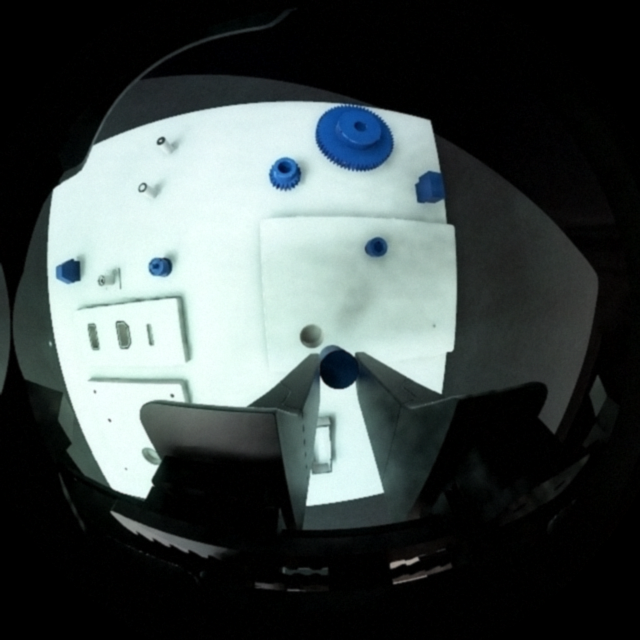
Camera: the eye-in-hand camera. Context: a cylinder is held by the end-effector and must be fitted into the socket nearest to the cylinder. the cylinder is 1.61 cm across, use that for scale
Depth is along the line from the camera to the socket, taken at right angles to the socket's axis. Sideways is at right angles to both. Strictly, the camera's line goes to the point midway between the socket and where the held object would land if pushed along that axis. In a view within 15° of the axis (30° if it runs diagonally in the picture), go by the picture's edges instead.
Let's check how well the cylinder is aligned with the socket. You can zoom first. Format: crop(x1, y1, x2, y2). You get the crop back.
crop(250, 300, 390, 440)
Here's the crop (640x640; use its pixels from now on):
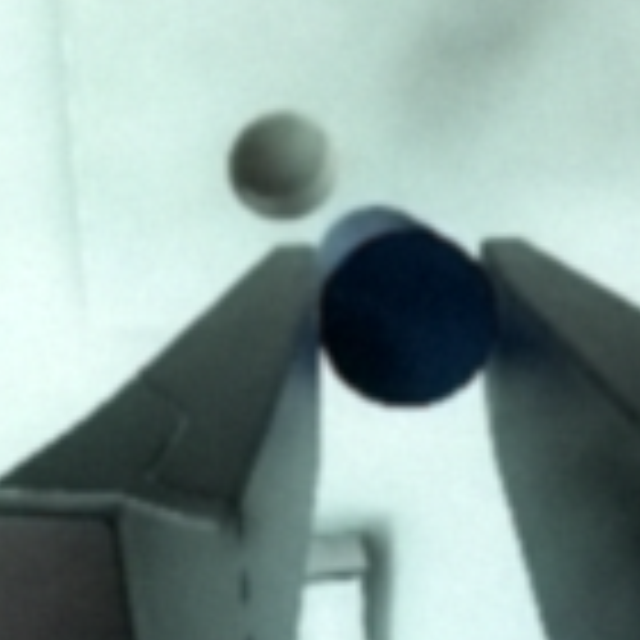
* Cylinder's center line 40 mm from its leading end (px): (400, 307)
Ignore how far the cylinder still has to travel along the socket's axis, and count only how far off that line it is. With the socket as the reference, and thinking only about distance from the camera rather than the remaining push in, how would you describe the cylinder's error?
Further from the camera than the target
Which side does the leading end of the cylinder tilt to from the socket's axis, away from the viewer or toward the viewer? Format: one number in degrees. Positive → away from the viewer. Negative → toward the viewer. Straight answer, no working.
14.6
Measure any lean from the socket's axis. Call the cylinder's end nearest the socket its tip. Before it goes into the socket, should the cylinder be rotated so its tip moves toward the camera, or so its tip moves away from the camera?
It should be rotated so its tip moves toward the camera.
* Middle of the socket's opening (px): (285, 166)
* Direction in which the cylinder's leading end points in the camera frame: [-0.01, 0.06, 1.00]
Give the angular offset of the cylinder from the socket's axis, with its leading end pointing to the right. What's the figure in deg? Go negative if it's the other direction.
0.6
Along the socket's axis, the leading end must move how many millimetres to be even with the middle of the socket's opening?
Unclear from nearly end-on: probably 14 to 32 mm. A side view would settle it.
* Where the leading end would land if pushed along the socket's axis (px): (344, 215)
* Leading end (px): (375, 267)
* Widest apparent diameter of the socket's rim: 112 px
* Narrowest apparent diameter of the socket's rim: 108 px
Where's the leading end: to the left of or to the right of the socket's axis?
Right
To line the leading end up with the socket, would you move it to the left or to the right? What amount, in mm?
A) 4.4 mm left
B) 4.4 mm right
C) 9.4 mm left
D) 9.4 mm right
A
